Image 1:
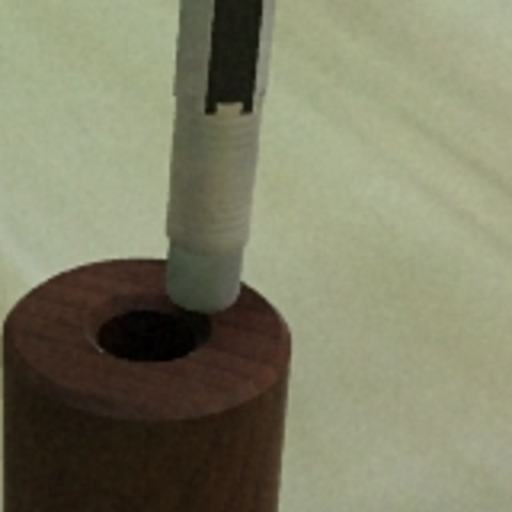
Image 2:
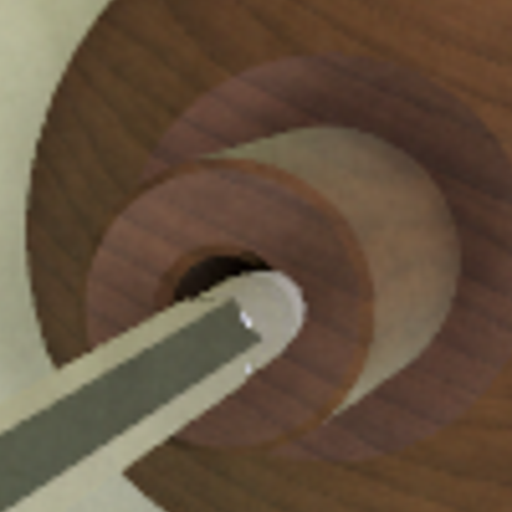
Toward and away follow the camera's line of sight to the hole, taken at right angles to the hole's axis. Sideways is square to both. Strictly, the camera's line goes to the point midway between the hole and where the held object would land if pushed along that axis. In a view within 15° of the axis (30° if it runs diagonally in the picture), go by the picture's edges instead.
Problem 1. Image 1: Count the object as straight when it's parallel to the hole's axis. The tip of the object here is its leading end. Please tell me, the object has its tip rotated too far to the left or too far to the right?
Too far to the left.
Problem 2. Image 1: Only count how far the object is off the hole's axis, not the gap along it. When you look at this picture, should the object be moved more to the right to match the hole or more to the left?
left
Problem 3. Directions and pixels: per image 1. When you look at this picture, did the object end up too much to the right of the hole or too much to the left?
right
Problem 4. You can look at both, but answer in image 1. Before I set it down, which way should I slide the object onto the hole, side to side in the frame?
Left
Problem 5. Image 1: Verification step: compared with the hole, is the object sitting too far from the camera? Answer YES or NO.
YES
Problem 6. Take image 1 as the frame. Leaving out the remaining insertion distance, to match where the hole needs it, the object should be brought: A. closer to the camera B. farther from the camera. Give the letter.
A
